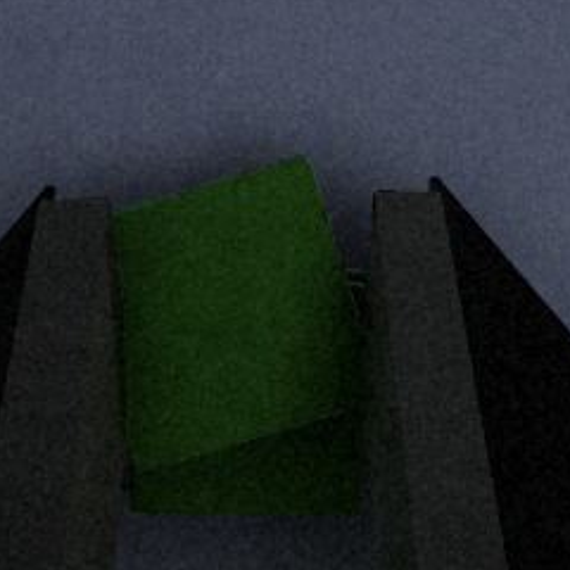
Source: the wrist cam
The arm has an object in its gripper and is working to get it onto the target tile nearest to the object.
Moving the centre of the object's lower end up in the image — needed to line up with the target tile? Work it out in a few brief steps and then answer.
Leading end at [221, 308], target tile at [248, 398]
Gap along the axis ≈ 16.5 mm
Pushed straight on, it lands at [223, 284]
Its miss has a component of 114.0 px up in the image
Scale that way ≈ 9.04 px/mm
Offset = 114.0 / 9.04 = 12.6 mm
Answer: No
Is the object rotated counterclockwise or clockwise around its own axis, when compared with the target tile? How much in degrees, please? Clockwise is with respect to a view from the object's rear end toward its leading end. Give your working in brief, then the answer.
Across its leading end, its midline runs from [97, 345] to [345, 271]
Matched to the target tile, that would run from [91, 304] to [350, 312]
So it's rolled about 19° counterclockwise
Answer: Counterclockwise, 19°
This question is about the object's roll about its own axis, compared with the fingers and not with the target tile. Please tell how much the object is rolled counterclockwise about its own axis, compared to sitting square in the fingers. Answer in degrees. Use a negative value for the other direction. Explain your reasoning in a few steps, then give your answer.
Across its leading end, its midline runs from [97, 345] to [345, 271]
Square in the fingers, that would run from [91, 310] to [350, 306]
So it's rolled about 16° counterclockwise
Answer: 16
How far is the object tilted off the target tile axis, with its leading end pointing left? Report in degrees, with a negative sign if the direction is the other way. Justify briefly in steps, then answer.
Leading end at [221, 308]
10 mm back along its center line: [217, 350]
If it were straight, that would be at [219, 326]
The difference has a component of 2.5 px left
At about 10.98 px/mm, that's 2.5 / 10.98 = 0.2 mm
Its rear end leans asin(0.2 / 10) = 1° that way, so its leading end points right
Answer: -1
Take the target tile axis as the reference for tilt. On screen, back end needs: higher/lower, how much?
Higher, 13°
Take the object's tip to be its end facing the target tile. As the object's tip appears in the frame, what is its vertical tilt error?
Tip tilted up
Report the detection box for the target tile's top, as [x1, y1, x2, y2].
[127, 277, 367, 519]
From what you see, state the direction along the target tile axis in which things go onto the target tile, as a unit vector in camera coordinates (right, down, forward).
[-0.05, 0.07, 1.00]
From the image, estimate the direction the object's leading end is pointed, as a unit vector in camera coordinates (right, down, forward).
[-0.02, -0.15, 0.99]
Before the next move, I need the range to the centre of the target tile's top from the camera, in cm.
14.5 cm
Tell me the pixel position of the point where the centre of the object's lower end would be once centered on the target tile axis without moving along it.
[250, 437]
